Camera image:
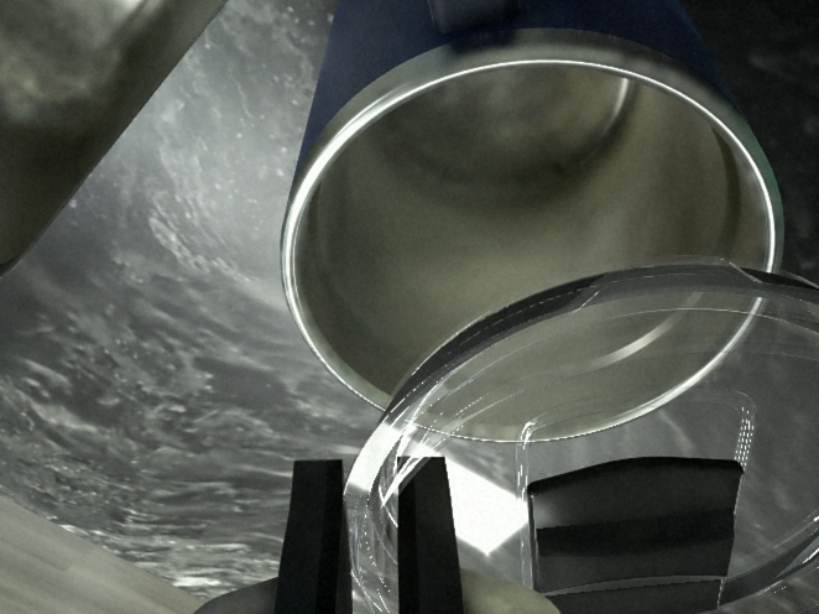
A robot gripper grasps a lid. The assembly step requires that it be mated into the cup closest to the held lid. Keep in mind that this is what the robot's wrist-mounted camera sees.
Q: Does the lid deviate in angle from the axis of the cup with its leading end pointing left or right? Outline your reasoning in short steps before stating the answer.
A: Leading end at x=620, y=457
10 mm back along its center line: x=636, y=508
If it were straight, that would be at x=630, y=509
The difference has a component of 6.3 px right
At about 6.92 px/mm, that's 6.3 / 6.92 = 0.9 mm
Its back end leans asin(0.9 / 10) = 5° that way, so its leading end points left
Final answer: Left
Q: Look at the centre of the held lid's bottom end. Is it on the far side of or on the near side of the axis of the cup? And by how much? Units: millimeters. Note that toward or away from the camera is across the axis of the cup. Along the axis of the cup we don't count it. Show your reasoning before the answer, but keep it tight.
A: Leading end at x=620, y=457, cup at x=520, y=283
Gap along the axis ≈ 32.1 mm
Pushed straight in, it lands at x=593, y=326
Its miss has a component of 52.5 px to the far side
Scale that way ≈ 4.12 px/mm
Offset = 52.5 / 4.12 = 12.7 mm
Final answer: Far side, 12.7 mm
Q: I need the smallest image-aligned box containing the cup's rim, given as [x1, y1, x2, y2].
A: [295, 69, 764, 437]
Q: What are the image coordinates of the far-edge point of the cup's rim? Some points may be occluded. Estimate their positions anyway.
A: x=549, y=435
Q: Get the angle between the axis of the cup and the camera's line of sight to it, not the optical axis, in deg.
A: 39 degrees
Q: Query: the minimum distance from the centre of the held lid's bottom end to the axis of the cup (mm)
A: 17.4 mm
